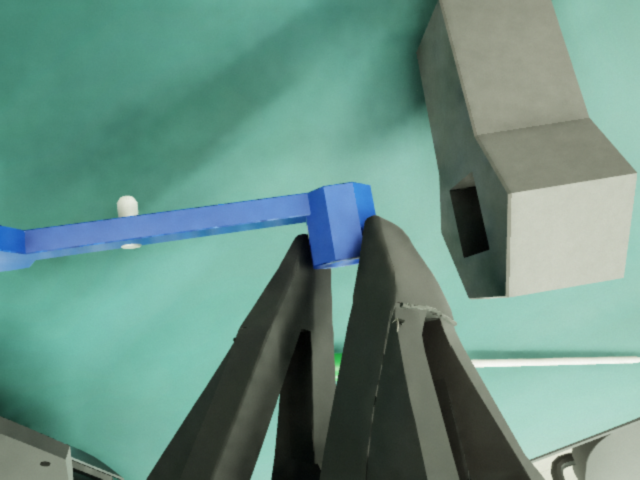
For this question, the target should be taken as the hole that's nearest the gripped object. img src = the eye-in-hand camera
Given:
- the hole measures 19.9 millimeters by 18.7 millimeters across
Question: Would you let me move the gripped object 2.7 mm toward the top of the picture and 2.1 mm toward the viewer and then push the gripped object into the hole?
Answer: No. That move goes the wrong way. Shift the gripped object 2.7 mm toward the bottom of the picture and 2.1 mm toward the viewer. Then push it straight in.

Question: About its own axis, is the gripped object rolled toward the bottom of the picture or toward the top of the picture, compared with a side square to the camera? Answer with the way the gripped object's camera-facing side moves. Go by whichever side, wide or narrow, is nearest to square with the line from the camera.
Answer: up
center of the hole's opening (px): x=467, y=217
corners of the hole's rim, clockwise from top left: x=449, y=190, x=472, y=171, x=489, y=249, x=463, y=258
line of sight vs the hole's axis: 69°
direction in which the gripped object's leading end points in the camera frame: [0.99, -0.15, 0.06]
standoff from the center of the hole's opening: 24.5 mm
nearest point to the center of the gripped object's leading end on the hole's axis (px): x=377, y=232
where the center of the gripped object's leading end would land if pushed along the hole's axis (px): x=463, y=208
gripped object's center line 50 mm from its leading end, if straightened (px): x=188, y=252
